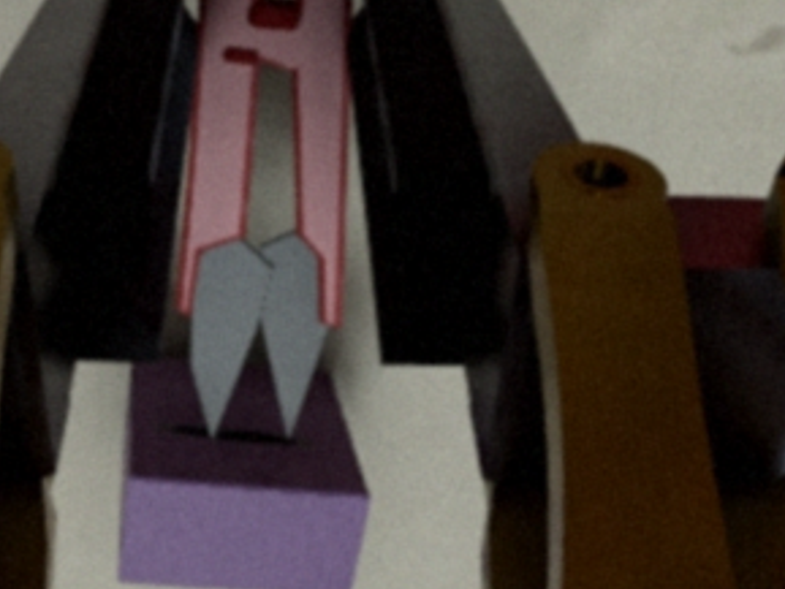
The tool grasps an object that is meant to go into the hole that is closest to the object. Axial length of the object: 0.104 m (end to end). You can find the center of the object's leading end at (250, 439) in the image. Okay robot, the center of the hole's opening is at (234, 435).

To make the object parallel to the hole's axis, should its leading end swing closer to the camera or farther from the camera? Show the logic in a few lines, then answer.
If it were straight, the object would be seen about 62° from end-on
It's seen about 53° from end-on
Its back end leans 62 - 53 = 9° closer to the camera, so its leading end points farther from the camera
Final answer: Closer
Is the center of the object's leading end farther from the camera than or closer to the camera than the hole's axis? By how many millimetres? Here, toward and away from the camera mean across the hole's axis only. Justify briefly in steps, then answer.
Leading end at (250, 439), hole at (234, 435)
Gap along the axis ≈ 4.5 mm
Pushed straight in, it lands at (246, 463)
Its miss has a component of 26.1 px closer to the camera
Scale that way ≈ 2.88 px/mm
Offset = 26.1 / 2.88 = 9.1 mm
Final answer: Closer, 9.1 mm
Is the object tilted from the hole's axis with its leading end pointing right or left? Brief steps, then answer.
Leading end at (250, 439)
50 mm back along its center line: (268, 147)
If it were straight, that would be at (296, 134)
The difference has a component of 25.5 px left
At about 7.07 px/mm, that's 25.5 / 7.07 = 3.6 mm
Its back end leans asin(3.6 / 50) = 4° that way, so its leading end points right
Final answer: Right
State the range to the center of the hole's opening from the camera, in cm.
20.1 cm
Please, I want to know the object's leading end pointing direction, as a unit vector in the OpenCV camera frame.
[-0.05, 0.89, 0.46]
